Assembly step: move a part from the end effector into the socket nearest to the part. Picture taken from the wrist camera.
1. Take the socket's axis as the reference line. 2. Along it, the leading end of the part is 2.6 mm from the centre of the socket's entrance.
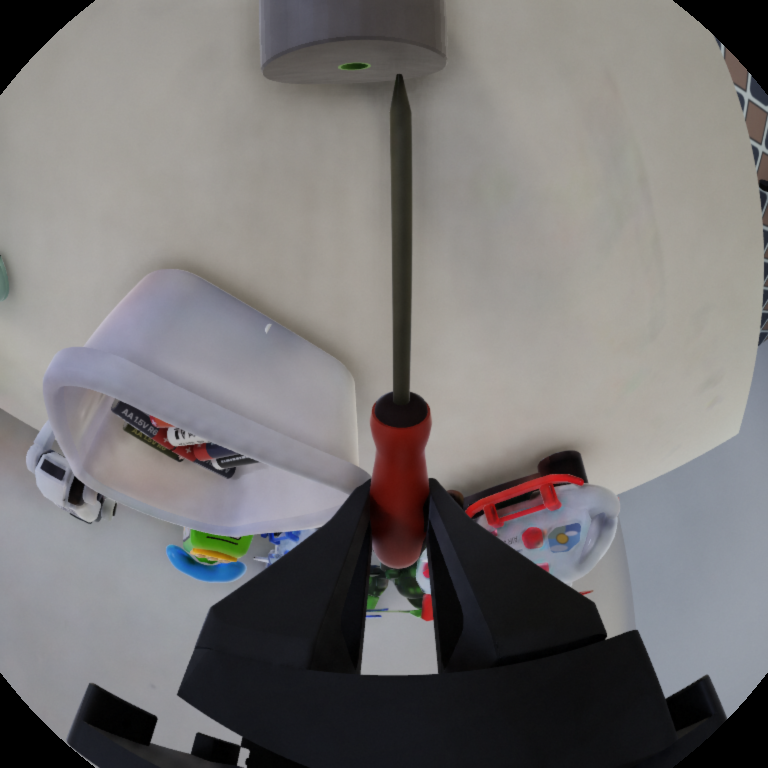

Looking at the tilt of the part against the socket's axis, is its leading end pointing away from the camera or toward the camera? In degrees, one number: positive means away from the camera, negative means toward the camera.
6
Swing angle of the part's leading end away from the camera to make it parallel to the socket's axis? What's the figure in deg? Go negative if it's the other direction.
-6
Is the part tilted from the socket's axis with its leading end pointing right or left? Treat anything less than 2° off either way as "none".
none
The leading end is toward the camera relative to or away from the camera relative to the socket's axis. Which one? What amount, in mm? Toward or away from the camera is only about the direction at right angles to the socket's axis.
Toward, 2.4 mm
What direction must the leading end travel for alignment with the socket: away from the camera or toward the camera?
Away
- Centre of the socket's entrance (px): (354, 66)
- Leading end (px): (399, 74)
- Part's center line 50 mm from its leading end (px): (401, 323)
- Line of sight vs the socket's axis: 75°
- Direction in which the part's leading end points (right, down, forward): [-0.02, -0.83, -0.56]
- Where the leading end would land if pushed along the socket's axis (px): (399, 62)
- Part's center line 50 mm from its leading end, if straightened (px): (401, 313)
